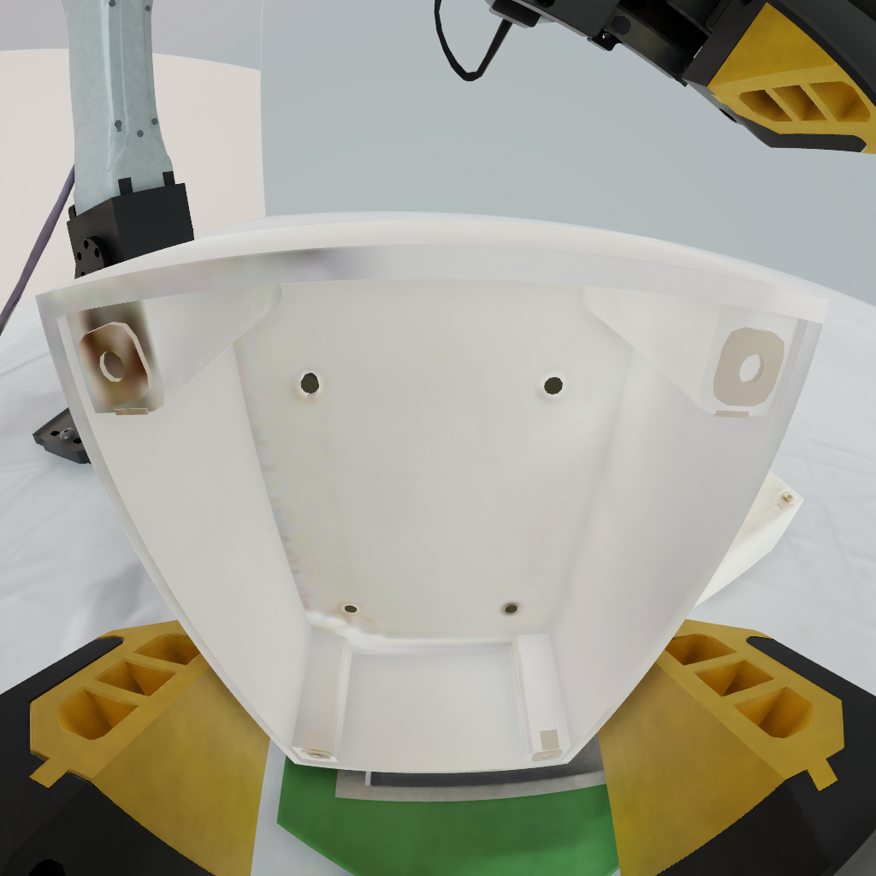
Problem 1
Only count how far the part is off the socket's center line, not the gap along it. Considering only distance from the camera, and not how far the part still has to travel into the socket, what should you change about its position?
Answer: Move it farther from the camera
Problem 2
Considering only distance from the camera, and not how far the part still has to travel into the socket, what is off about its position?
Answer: It is too close to the camera
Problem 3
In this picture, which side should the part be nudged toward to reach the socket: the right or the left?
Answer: It should be nudged toward the right.
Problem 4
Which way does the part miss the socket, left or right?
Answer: left
